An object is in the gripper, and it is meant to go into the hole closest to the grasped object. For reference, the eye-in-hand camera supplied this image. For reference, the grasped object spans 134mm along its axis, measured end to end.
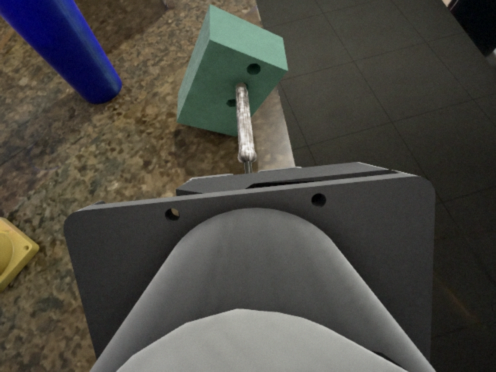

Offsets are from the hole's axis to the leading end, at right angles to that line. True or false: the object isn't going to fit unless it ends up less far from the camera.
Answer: False
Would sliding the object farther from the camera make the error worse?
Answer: No
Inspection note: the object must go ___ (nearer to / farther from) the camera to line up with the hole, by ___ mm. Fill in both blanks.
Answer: Farther from, 7 mm
